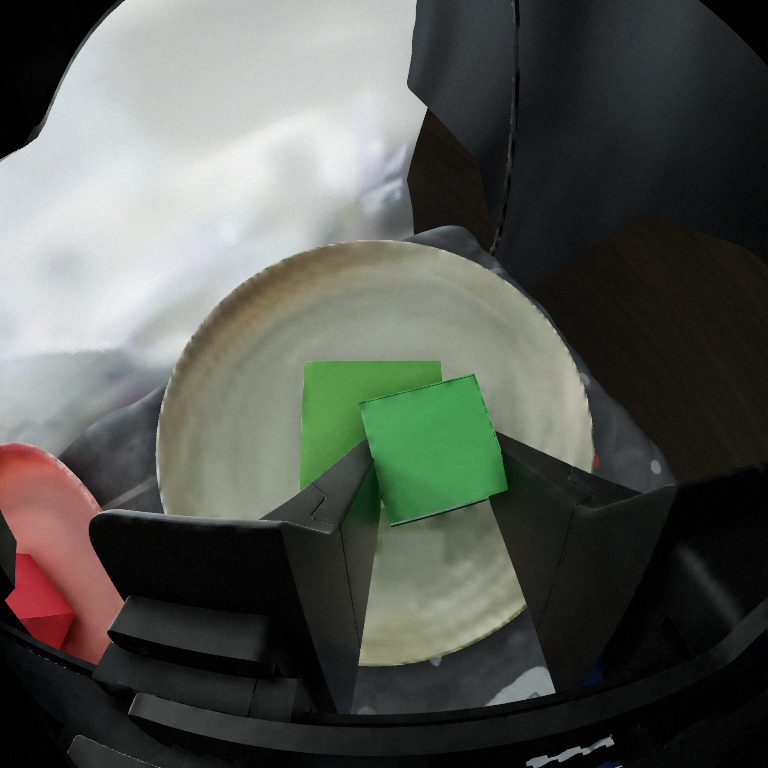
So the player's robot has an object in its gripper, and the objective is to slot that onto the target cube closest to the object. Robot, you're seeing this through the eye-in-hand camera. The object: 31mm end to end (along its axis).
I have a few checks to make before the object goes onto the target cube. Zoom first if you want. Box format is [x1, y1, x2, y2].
[160, 210, 610, 660]
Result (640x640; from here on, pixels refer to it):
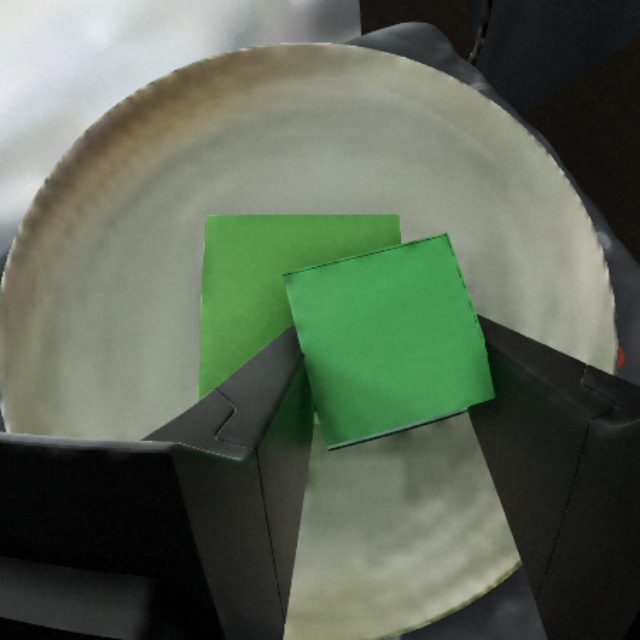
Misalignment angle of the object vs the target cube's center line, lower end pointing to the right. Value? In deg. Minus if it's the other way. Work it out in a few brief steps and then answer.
Lower end at (379, 366)
30 mm back along its center line: (391, 334)
If it were straight, that would be at (400, 337)
The difference has a component of 8.4 px to the left
At about 5.81 px/mm, that's 8.4 / 5.81 = 1.4 mm
Its upper end leans asin(1.4 / 30) = 3° that way, so its lower end points to the right
So: 3
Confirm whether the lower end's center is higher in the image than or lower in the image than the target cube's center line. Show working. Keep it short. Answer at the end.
Lower end at (379, 366), target cube at (303, 307)
Gap along the axis ≈ 5.4 mm
Pushed straight on, it lands at (376, 370)
Its miss has a component of 62.7 px toward the bottom of the picture
Scale that way ≈ 4.17 px/mm
Offset = 62.7 / 4.17 = 15.0 mm
So: lower
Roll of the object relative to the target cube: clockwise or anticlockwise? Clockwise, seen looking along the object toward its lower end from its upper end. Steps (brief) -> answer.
Across its lower end, its midline runs from (311, 384) to (444, 348)
Matched to the target cube, that would run from (309, 368) to (447, 363)
So it's rolled about 13° anticlockwise
So: anticlockwise
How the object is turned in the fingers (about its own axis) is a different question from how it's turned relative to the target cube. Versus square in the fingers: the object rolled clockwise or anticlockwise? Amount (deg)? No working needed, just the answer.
anticlockwise, 12 degrees
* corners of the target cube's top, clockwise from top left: (206, 214), (399, 212), (412, 409), (196, 411)
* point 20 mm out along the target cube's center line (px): (302, 281)
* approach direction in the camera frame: [-0.01, 0.37, 0.93]
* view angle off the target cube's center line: 16 degrees
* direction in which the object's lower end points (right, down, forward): [0.03, 0.38, 0.92]
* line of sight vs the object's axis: 11 degrees
